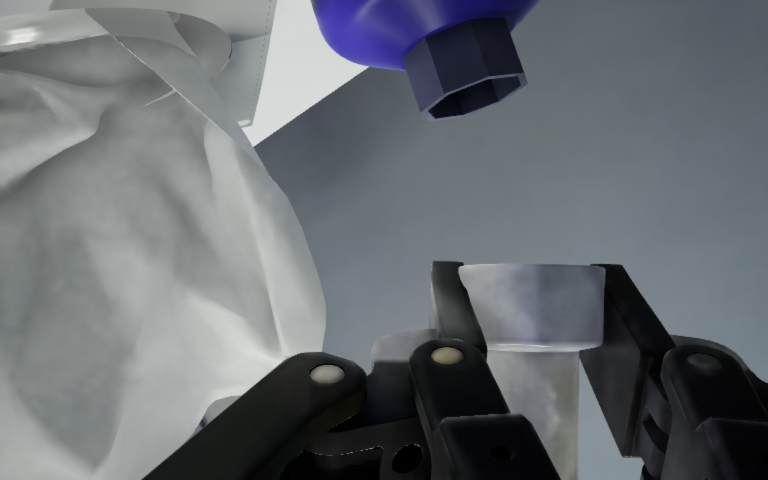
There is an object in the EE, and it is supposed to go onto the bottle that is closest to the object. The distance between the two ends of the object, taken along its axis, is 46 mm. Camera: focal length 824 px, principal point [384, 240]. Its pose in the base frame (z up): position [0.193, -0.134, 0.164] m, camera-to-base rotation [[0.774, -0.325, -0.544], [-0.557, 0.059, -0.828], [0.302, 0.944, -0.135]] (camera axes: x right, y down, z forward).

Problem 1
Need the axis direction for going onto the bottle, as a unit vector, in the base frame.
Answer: [0.00, 0.00, -1.00]

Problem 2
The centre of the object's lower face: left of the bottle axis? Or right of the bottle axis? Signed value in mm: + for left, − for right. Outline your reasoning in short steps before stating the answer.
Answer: Leading end at [530, 267], bottle at [474, 98]
Gap along the axis ≈ 35.5 mm
Pushed straight on, it lands at [474, 102]
Its miss has a component of 2.0 px left
Scale that way ≈ 5.0 px/mm
Offset = 2.0 / 5.0 = 0.4 mm
Answer: 0.4

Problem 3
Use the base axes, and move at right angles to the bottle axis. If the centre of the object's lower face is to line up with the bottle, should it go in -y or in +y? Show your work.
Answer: Move right ≈ 0.4 mm, along [0.91, -0.41, 0.00]
Move away from the camera ≈ -2.7 mm, along [-0.41, -0.91, 0.00]
y: 0.4 × -0.41 + -2.7 × -0.91 = 2.3 mm
Answer: +y

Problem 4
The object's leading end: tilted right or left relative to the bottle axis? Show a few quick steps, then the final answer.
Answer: Leading end at [530, 267]
20 mm back along its center line: [530, 369]
If it were straight, that would be at [564, 364]
The difference has a component of 33.3 px left
At about 5.16 px/mm, that's 33.3 / 5.16 = 6.5 mm
Its rear end leans asin(6.5 / 20) = 19° that way, so its leading end points right
Answer: Right

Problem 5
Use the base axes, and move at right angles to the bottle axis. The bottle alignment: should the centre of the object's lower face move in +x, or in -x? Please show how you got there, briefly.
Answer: Move right ≈ 0.4 mm, along [0.91, -0.41, 0.00]
Move away from the camera ≈ -2.7 mm, along [-0.41, -0.91, 0.00]
x: 0.4 × 0.91 + -2.7 × -0.41 = 1.5 mm
Answer: +x

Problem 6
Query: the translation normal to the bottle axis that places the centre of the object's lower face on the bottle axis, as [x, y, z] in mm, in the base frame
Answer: [1.5, 2.3, 0.0]
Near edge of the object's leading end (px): [529, 263]
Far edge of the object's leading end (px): [532, 270]
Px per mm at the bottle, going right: 5.0
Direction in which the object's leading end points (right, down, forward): [0.02, -1.00, 0.08]
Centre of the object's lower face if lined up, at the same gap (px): [532, 266]
